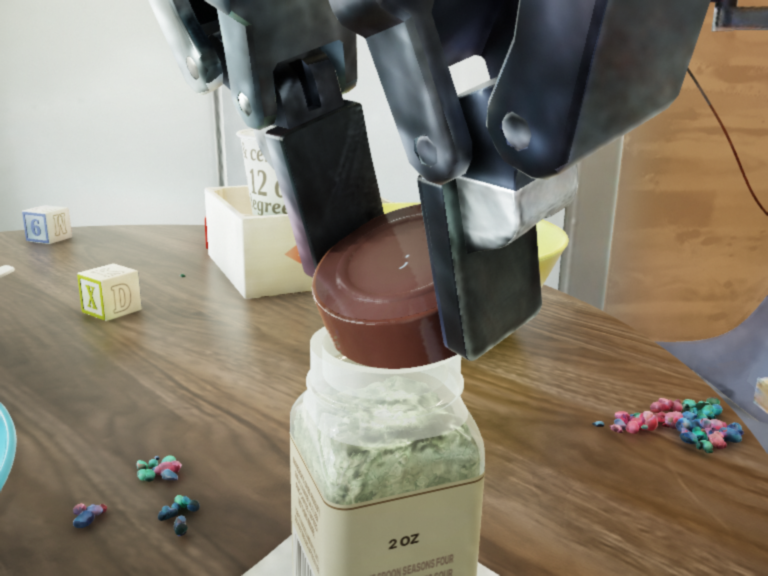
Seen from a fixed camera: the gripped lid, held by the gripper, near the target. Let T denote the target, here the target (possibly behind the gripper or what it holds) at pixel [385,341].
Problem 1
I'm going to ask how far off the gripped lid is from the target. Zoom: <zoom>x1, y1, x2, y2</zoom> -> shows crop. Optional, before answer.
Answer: <zoom>200, 106, 670, 576</zoom>
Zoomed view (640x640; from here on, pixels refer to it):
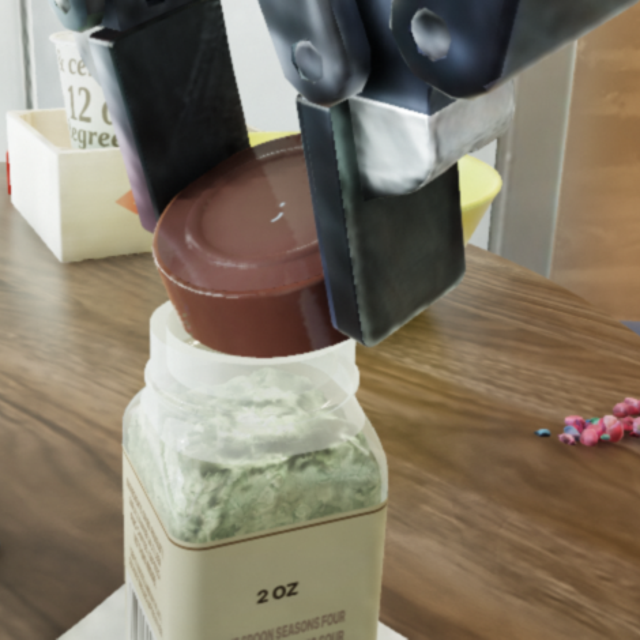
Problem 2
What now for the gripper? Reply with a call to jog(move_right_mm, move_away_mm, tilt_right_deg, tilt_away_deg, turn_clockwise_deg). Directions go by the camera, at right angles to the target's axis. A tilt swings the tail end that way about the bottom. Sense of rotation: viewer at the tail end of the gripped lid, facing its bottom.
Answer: jog(-8.2, 12.7, 17, 18, 0)
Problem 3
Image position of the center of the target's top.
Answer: (252, 320)
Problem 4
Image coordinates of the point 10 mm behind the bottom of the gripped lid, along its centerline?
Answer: (286, 215)
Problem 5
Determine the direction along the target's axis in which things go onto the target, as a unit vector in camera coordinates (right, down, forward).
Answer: [-0.02, 0.95, 0.31]
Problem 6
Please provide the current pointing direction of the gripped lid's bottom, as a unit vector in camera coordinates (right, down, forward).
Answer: [0.28, 0.78, 0.55]
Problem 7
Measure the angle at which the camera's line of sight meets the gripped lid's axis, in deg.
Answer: 54.5
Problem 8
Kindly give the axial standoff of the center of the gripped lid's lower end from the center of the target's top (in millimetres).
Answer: 15.7
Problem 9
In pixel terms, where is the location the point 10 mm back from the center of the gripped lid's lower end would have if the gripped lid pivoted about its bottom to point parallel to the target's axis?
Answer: (304, 205)
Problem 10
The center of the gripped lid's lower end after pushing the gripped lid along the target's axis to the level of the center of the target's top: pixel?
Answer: (298, 350)
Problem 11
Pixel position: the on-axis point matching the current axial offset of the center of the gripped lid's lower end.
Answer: (254, 238)
